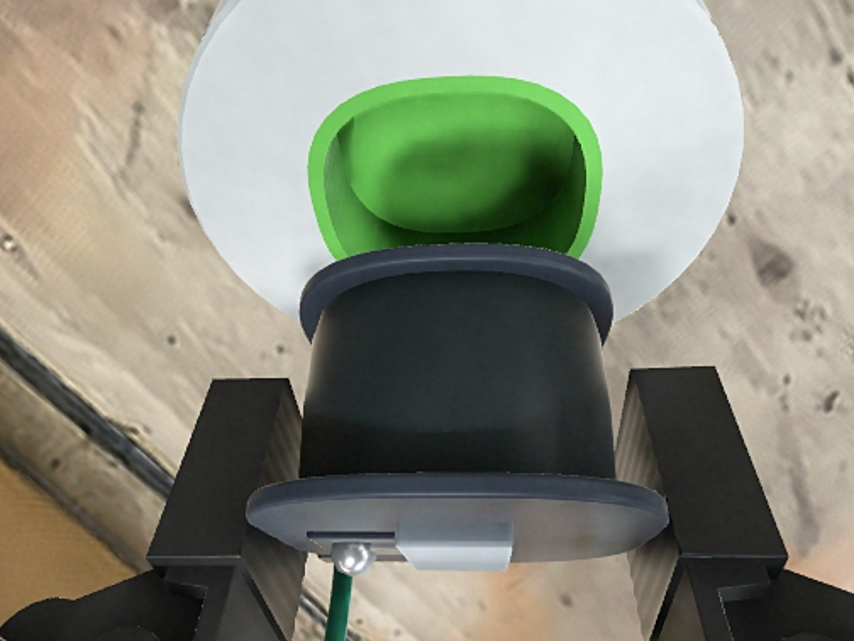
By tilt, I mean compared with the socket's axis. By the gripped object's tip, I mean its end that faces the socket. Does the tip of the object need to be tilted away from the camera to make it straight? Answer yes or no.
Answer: yes
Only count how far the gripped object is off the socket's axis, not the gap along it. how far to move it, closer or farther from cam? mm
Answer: farther, 2.4 mm
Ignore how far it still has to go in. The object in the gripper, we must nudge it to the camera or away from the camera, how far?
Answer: Away from the camera, 2.4 mm.
